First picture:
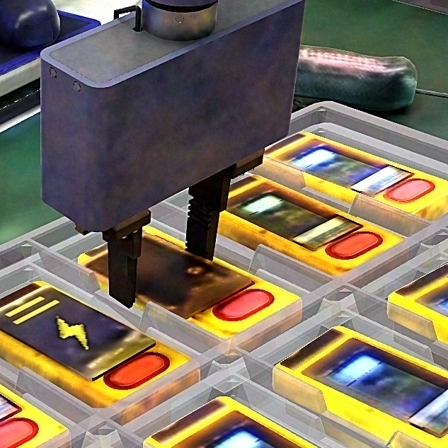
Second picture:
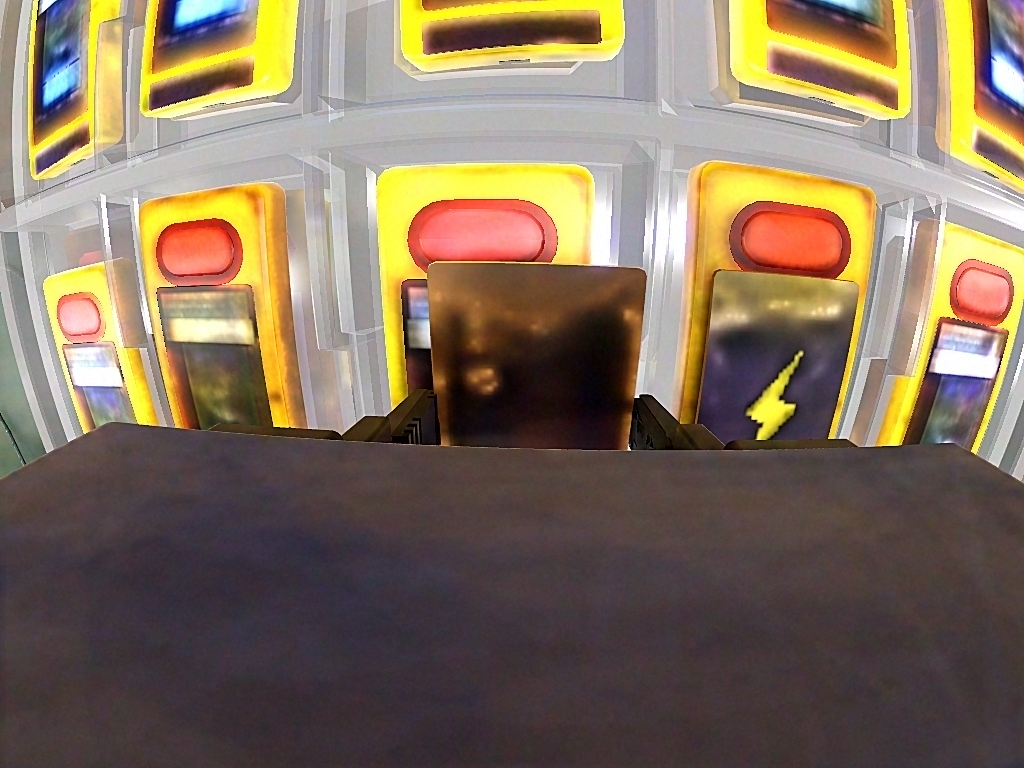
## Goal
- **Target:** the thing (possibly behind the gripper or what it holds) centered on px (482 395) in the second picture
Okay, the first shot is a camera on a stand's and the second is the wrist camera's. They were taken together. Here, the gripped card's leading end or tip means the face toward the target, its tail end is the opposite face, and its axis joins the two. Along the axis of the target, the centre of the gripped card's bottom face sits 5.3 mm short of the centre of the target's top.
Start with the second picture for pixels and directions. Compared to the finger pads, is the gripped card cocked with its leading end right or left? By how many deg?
Unclear from this view: probably between 11° left and 22° right. I'd look again from closer, or from another side.
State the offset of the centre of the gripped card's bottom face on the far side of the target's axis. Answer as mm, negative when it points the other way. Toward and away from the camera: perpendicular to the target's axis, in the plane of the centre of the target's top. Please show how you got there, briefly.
The second picture: leading end at [533, 417], target at [482, 395]
The first picture: leading end at [163, 275], target at [186, 276]
Let g be the gap along the axis, d the offset away from the second picture's camera, and s the offset to the right in the second picture
s ≈ 15.4 mm
In the second picture it looks 1.2 mm out along the axis: 0.44 g + 0.89 d - 0.11 s = 1.2
In the first picture it looks 0.6 mm out along the axis: 0.86 g + 0.42 d - 0.28 s = 0.6
Solving: g = 5.4 mm, d = 0.6 mm
Final answer: 0.6
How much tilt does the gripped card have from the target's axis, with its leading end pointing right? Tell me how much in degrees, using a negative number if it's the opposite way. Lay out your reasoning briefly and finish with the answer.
Leading end at [533, 417]
10 mm back along its center line: [531, 436]
If it were straight, that would be at [531, 435]
The difference has a component of 0.8 px right
At about 3.81 px/mm, that's 0.8 / 3.81 = 0.2 mm
Its tail end leans asin(0.2 / 10) = 1° that way, so its leading end points left
Final answer: -1
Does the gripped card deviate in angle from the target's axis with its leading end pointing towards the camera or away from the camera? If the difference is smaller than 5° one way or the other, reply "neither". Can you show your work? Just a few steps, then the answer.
Leading end at [533, 417]
10 mm back along its center line: [531, 436]
If it were straight, that would be at [531, 435]
The difference has a component of 0.7 px away from the camera
At about 3.33 px/mm, that's 0.7 / 3.33 = 0.2 mm
Its tail end leans asin(0.2 / 10) = 1° that way, so its leading end points towards the camera
Final answer: neither
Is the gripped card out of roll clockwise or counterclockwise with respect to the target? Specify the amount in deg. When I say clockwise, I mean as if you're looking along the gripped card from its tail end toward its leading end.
0°
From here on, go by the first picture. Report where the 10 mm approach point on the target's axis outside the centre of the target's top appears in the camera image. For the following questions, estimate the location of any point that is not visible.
[186, 261]
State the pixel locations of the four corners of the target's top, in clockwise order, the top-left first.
[74, 256], [145, 222], [306, 297], [234, 338]
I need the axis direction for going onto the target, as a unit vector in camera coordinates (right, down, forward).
[0.05, 0.84, 0.53]
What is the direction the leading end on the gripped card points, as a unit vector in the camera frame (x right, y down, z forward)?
[0.07, 0.85, 0.53]
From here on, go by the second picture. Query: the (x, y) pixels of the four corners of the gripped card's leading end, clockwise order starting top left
[428, 261], [646, 267], [612, 536], [447, 528]
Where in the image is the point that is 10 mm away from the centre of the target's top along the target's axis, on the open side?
[477, 411]
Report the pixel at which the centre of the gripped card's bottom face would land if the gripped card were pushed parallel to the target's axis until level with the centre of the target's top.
[534, 409]
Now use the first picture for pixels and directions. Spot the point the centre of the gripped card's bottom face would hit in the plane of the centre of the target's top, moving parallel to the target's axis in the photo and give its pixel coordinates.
[163, 283]
